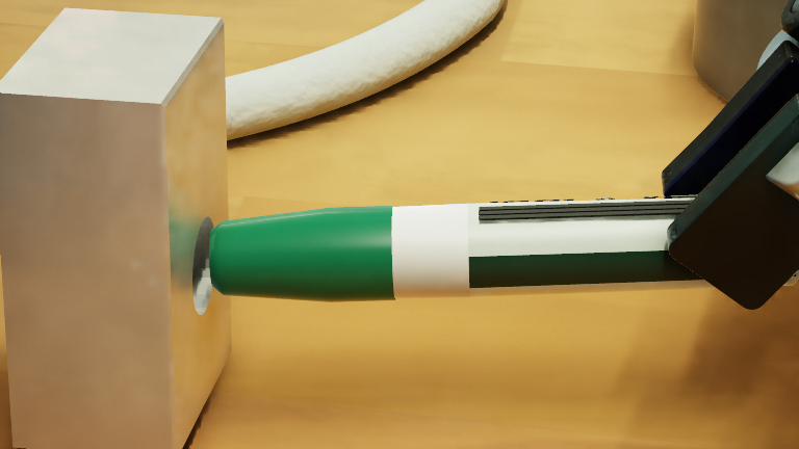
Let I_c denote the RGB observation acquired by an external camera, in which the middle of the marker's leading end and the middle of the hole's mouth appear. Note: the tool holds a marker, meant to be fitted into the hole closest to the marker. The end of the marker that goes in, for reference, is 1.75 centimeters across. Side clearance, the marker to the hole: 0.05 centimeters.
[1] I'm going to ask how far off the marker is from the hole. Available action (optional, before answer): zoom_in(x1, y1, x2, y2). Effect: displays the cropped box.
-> zoom_in(160, 49, 560, 449)
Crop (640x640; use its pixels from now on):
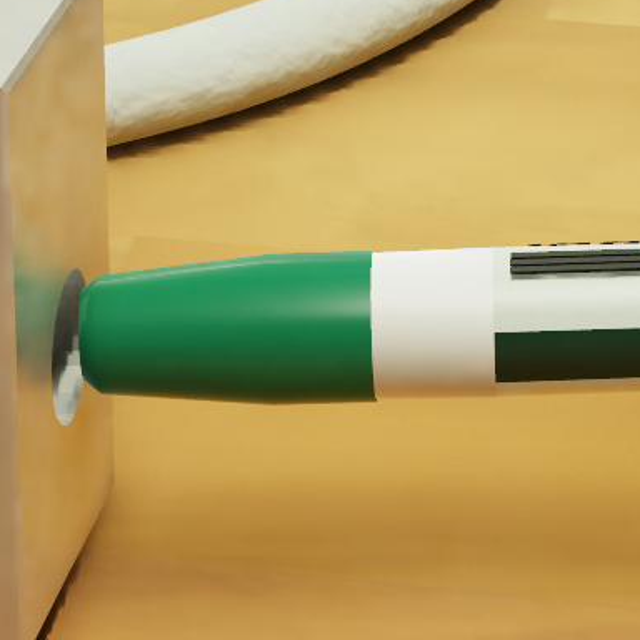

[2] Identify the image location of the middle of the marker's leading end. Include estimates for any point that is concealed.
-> [84, 335]

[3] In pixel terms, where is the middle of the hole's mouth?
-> [70, 346]

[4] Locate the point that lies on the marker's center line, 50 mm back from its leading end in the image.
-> [512, 325]

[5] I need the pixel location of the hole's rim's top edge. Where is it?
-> [76, 268]

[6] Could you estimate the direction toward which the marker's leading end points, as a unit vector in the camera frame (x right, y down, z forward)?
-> [-1.00, 0.02, 0.05]

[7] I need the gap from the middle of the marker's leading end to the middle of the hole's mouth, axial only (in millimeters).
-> 1.7 mm

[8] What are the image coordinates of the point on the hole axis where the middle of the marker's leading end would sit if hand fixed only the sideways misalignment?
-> [84, 348]

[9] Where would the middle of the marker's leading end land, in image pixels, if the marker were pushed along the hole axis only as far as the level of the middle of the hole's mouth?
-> [69, 334]

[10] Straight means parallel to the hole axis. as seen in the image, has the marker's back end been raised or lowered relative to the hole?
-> it's been raised.

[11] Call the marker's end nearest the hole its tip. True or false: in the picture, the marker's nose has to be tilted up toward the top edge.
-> True

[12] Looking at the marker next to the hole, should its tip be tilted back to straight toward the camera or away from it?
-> Its tip should be tilted back away from the camera.

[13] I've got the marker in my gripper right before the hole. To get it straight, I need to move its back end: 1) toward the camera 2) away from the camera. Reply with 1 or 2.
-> 1

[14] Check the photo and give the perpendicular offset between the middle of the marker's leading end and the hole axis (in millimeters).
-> 1.7 mm

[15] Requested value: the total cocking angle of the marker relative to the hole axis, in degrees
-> 8.1°
